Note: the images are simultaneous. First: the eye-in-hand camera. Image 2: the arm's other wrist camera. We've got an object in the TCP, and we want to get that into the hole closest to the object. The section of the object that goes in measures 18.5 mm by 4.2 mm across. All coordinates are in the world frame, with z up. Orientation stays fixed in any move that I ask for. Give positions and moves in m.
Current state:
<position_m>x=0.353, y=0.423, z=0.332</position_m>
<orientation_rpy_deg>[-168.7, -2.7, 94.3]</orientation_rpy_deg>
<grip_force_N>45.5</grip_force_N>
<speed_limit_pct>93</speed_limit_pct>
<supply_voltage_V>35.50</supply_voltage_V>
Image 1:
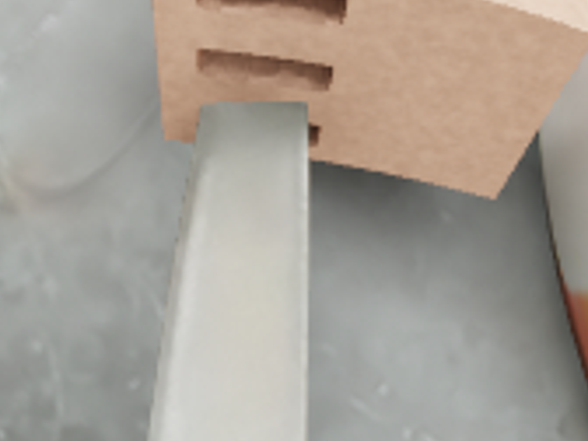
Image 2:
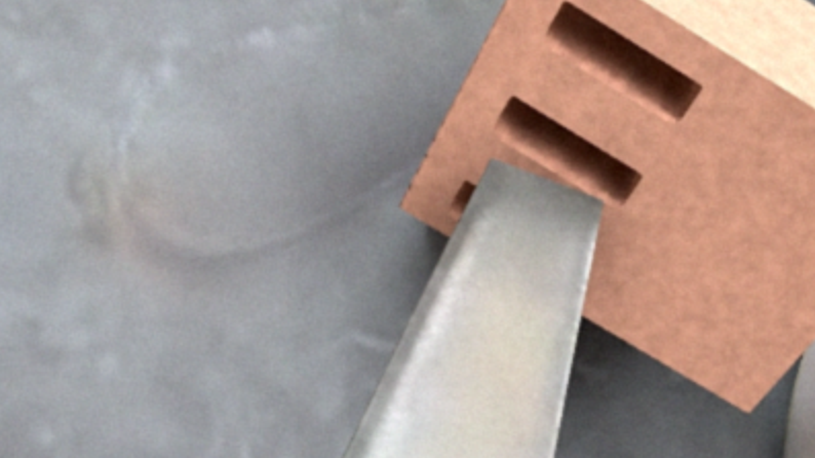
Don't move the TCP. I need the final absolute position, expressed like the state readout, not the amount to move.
x=0.353, y=0.423, z=0.332
